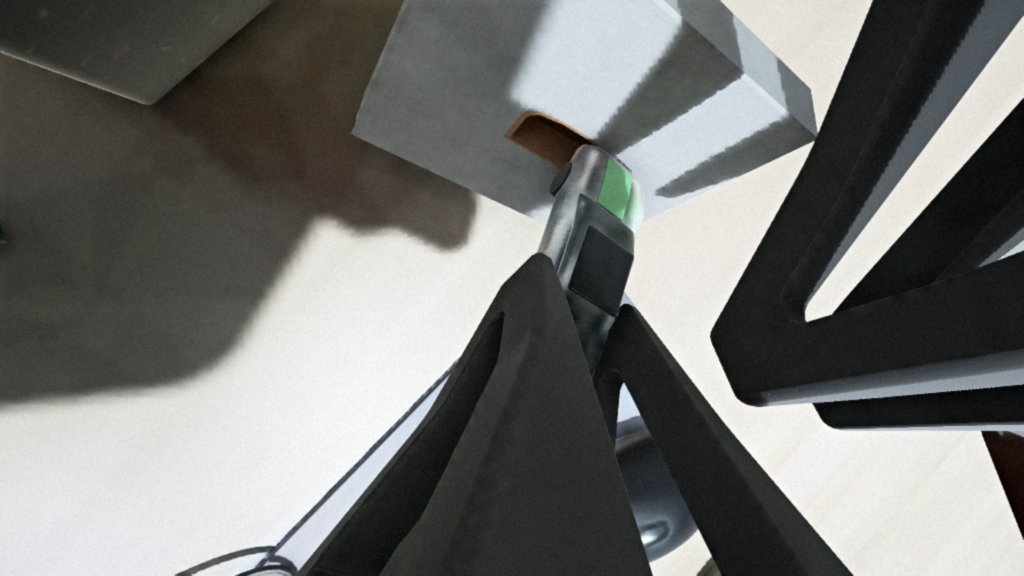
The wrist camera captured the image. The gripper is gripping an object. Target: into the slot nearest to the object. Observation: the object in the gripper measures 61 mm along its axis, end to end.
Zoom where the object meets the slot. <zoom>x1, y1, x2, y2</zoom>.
<zoom>450, 0, 810, 360</zoom>
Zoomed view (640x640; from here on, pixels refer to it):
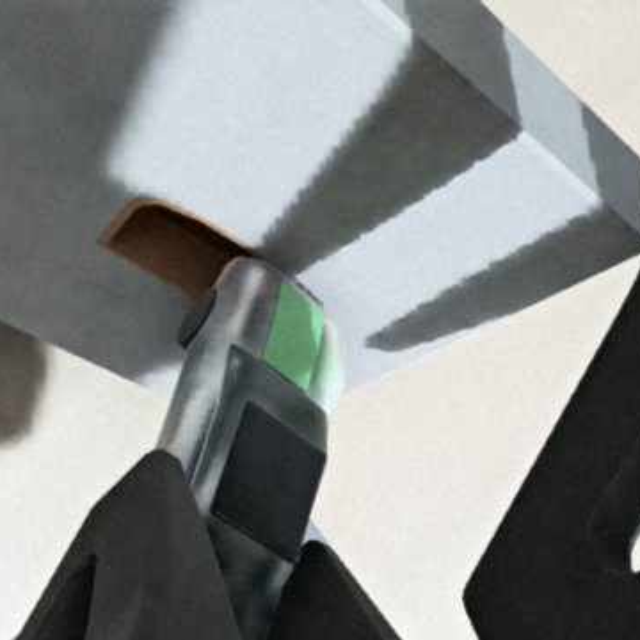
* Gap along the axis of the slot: 1 mm

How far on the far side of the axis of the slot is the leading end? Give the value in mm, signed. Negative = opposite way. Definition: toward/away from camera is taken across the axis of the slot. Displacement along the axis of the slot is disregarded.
4

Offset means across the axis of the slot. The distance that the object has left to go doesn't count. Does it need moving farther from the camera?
No.
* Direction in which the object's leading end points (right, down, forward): [0.34, -0.87, 0.35]
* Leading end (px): (289, 291)

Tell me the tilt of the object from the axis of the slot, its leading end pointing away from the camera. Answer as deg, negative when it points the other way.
1.5
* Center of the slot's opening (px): (200, 261)
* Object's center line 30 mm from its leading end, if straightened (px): (278, 478)

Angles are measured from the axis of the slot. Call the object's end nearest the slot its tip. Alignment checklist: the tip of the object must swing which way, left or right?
left

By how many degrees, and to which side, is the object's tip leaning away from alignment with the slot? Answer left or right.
11.9 degrees, right
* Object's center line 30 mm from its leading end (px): (231, 467)
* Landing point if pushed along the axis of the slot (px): (290, 283)
